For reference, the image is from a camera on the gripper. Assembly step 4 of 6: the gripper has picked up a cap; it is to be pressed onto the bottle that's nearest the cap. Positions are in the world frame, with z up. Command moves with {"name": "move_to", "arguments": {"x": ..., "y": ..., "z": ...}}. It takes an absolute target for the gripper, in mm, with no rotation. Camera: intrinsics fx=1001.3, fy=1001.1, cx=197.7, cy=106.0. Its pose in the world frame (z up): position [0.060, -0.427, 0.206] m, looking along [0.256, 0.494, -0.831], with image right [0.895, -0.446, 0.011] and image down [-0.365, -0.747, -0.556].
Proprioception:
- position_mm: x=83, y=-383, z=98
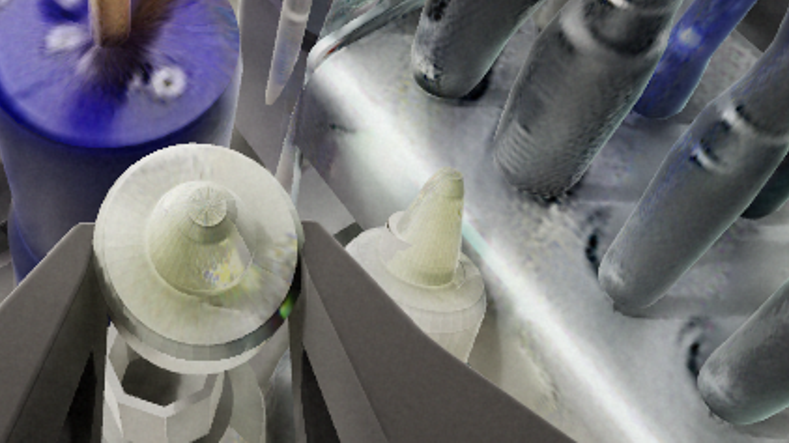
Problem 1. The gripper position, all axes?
x=83, y=-383, z=98
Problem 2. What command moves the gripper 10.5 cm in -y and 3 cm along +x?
{"name": "move_to", "arguments": {"x": 113, "y": -488, "z": 98}}
